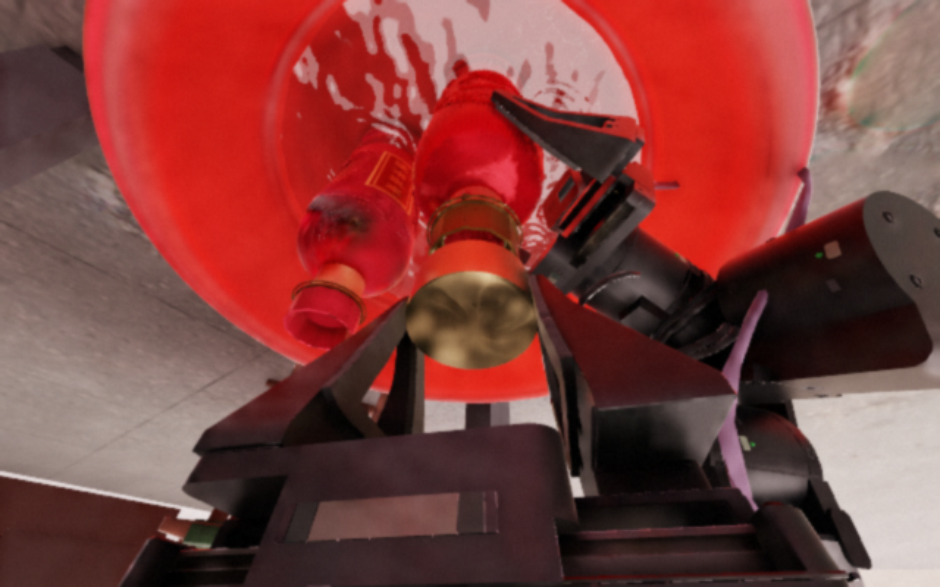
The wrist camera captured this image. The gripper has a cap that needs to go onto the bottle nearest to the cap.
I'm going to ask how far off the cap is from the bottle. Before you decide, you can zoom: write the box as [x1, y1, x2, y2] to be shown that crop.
[380, 170, 600, 390]
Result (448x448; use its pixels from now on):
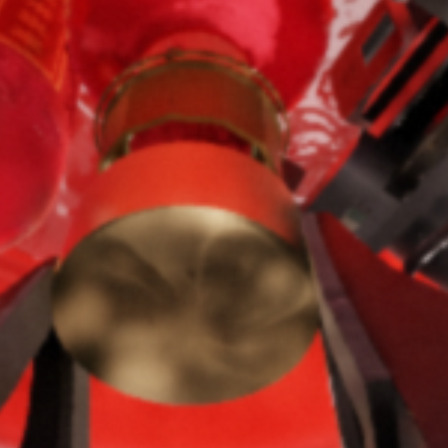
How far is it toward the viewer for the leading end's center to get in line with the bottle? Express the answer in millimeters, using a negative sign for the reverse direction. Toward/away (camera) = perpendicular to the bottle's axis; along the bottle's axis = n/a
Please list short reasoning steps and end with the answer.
Leading end at [188, 244], bottle at [188, 191]
Gap along the axis ≈ 18.4 mm
Pushed straight on, it lands at [191, 185]
Its miss has a component of 6.8 px toward the viewer
Scale that way ≈ 3.37 px/mm
Offset = 6.8 / 3.37 = 2.0 mm
Answer: -2.0
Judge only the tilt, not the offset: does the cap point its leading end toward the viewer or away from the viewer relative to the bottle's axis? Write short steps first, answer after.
Leading end at [188, 244]
20 mm back along its center line: [185, 310]
If it were straight, that would be at [184, 322]
The difference has a component of 10.6 px toward the viewer
At about 3.4 px/mm, that's 10.6 / 3.4 = 3.1 mm
Its rear end leans asin(3.1 / 20) = 9° that way, so its leading end points away from the viewer
Answer: Away
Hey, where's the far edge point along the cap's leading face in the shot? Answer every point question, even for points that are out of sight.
[184, 328]
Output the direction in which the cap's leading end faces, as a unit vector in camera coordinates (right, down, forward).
[0.03, -0.61, 0.79]
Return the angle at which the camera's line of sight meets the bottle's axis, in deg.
41°
